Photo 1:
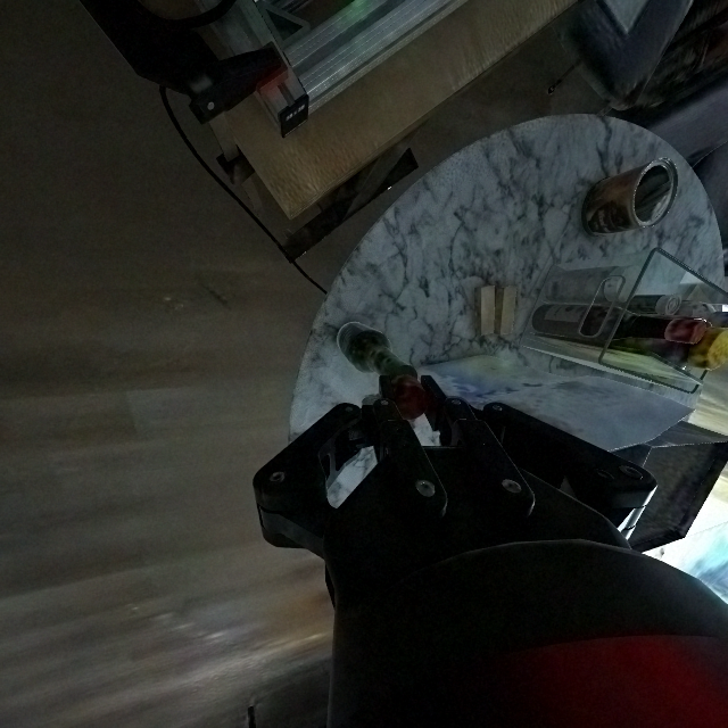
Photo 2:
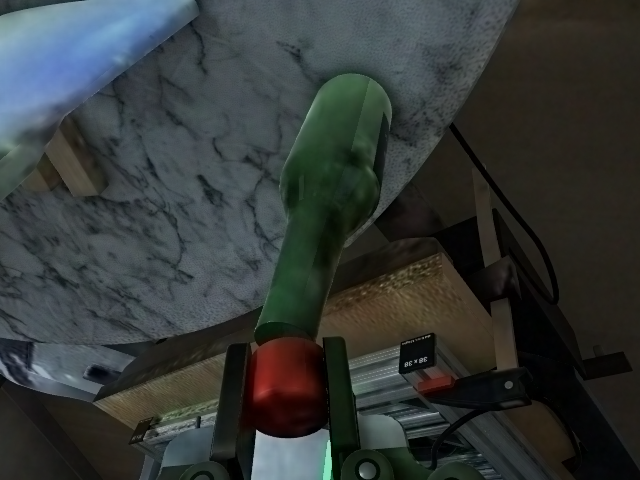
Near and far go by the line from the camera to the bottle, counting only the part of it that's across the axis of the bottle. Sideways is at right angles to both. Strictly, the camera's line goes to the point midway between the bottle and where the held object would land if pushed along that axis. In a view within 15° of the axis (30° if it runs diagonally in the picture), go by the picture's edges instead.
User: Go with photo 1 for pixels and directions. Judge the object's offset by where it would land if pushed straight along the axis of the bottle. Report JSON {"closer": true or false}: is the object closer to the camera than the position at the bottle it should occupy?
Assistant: {"closer": true}

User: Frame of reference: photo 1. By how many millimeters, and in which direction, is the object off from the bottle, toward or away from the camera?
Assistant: 0.7 mm toward the camera

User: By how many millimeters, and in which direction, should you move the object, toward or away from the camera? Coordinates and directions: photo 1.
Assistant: 0.7 mm away from the camera

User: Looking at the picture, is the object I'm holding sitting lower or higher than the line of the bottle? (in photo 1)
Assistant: lower

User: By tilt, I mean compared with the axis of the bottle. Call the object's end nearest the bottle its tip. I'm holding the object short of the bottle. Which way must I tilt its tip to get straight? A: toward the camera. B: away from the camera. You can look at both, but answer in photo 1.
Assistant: A

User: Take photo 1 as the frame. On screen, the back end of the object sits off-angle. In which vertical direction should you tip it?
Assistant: Up

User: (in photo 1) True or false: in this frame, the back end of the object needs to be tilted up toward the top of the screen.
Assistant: True
